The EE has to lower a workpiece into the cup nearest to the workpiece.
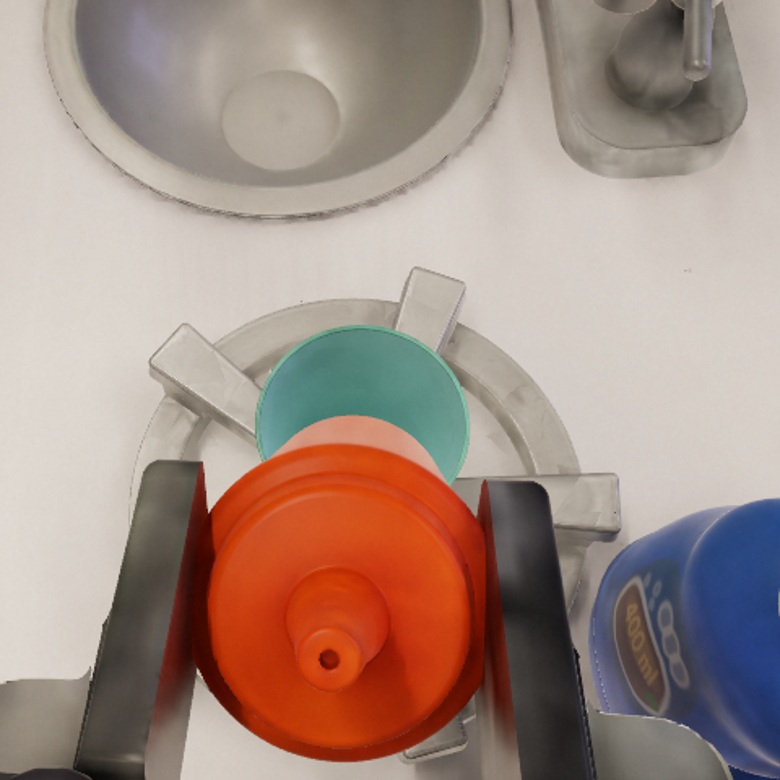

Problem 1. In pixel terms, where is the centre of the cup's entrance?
(362, 422)
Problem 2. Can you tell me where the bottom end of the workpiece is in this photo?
(352, 508)
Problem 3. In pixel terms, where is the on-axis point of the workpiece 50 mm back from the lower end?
(346, 551)
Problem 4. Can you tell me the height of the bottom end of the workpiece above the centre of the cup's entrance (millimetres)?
35.0 mm
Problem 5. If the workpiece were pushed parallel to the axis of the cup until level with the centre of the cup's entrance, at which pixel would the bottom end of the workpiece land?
(346, 551)
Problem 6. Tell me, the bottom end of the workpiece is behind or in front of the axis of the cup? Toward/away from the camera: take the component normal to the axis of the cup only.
in front
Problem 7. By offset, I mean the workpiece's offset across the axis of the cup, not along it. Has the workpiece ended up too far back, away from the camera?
No
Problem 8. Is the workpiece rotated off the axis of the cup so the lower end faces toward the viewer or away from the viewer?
away
